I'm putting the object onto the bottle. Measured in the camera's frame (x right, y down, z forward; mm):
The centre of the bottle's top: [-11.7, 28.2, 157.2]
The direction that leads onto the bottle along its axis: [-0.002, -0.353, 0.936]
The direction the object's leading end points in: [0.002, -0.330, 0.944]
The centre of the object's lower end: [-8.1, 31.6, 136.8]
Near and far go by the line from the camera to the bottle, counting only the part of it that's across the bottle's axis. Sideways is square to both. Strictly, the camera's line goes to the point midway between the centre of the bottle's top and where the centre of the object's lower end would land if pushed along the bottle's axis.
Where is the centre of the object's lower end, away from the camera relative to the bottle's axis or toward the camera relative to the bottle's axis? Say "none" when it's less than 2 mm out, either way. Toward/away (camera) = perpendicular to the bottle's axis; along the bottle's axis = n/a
toward
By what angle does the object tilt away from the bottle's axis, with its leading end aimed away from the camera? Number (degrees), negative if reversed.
1
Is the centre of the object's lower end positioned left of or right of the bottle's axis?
right
